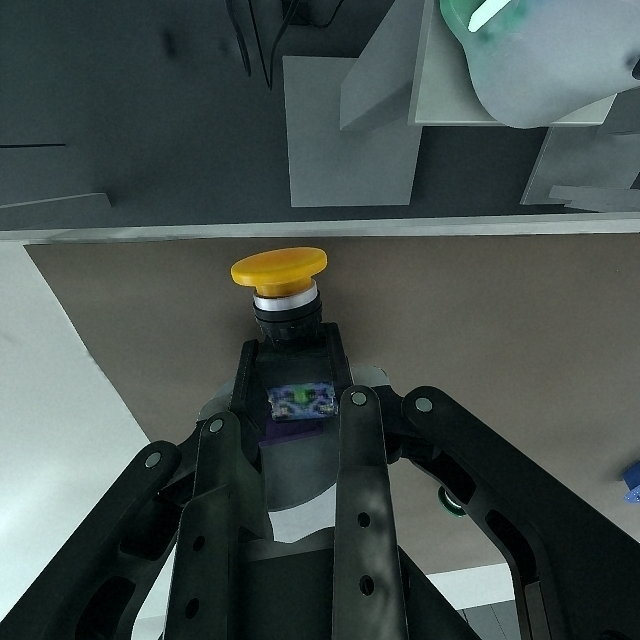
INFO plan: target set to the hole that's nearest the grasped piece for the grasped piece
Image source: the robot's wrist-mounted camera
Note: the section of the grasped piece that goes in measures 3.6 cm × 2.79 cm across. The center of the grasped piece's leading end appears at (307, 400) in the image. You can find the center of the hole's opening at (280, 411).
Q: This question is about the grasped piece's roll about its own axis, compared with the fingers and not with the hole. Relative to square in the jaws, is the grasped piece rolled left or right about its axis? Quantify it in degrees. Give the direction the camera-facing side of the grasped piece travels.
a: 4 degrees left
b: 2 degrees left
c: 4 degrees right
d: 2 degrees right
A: a
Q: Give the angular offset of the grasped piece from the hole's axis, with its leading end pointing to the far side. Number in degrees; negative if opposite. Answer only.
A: -5
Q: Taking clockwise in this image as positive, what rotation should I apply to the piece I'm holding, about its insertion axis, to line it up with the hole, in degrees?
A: -10°
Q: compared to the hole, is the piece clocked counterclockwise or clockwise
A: clockwise
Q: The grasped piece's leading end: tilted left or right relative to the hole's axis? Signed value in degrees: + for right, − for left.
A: 1
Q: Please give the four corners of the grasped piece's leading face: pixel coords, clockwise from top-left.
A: (280, 385), (338, 380), (341, 419), (271, 424)
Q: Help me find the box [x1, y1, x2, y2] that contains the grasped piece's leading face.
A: [271, 380, 341, 424]
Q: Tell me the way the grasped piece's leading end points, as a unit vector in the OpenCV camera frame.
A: [0.13, 0.88, 0.46]
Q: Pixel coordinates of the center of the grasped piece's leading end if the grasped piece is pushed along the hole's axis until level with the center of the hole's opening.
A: (309, 408)
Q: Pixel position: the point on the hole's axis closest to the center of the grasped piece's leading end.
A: (278, 403)
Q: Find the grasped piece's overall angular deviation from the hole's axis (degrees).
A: 6 degrees
